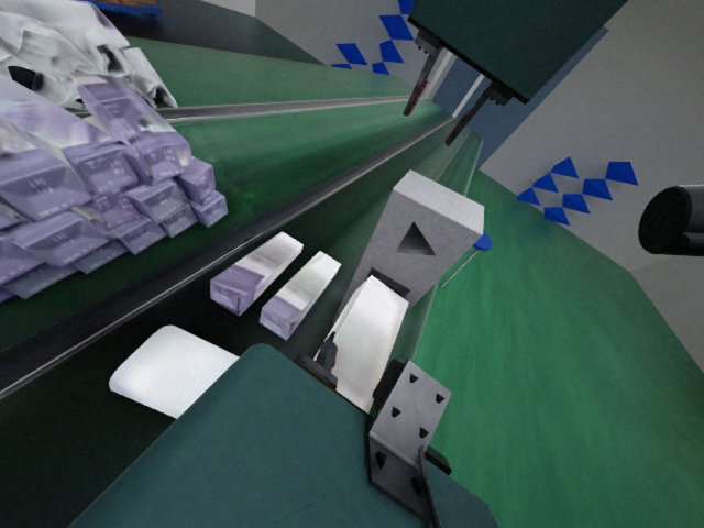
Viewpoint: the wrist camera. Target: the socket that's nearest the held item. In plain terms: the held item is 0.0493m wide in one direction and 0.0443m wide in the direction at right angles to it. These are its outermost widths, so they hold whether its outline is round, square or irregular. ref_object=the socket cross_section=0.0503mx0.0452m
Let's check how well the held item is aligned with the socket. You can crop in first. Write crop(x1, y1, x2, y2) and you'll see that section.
crop(300, 220, 480, 400)
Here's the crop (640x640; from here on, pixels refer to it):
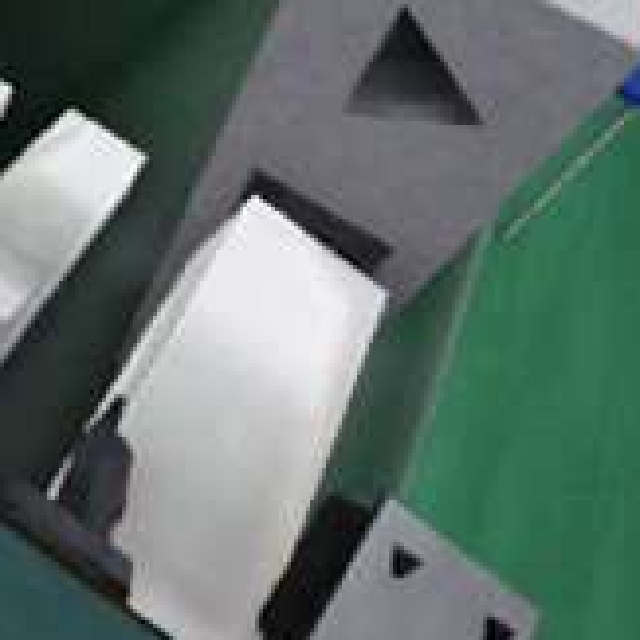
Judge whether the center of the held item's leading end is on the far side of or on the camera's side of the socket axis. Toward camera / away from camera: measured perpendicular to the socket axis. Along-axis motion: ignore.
Camera's side
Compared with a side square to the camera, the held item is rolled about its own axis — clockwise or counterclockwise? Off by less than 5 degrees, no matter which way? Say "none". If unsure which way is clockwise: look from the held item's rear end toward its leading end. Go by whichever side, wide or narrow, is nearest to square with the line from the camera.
Clockwise
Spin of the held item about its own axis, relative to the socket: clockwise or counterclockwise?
Clockwise
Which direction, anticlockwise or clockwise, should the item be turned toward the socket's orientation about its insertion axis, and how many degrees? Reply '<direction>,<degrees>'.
anticlockwise,11
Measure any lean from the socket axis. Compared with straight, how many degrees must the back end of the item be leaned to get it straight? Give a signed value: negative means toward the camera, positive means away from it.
-4°
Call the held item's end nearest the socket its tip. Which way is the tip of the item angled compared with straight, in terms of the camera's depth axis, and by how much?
Toward the camera, 4°
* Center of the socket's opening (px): (295, 246)
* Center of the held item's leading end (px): (284, 272)
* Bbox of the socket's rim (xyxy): [211, 166, 394, 318]
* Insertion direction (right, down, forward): [0.45, -0.59, 0.68]
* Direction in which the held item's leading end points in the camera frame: [0.45, -0.63, 0.63]
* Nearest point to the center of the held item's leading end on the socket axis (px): (279, 277)
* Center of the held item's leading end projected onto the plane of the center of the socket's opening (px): (300, 241)
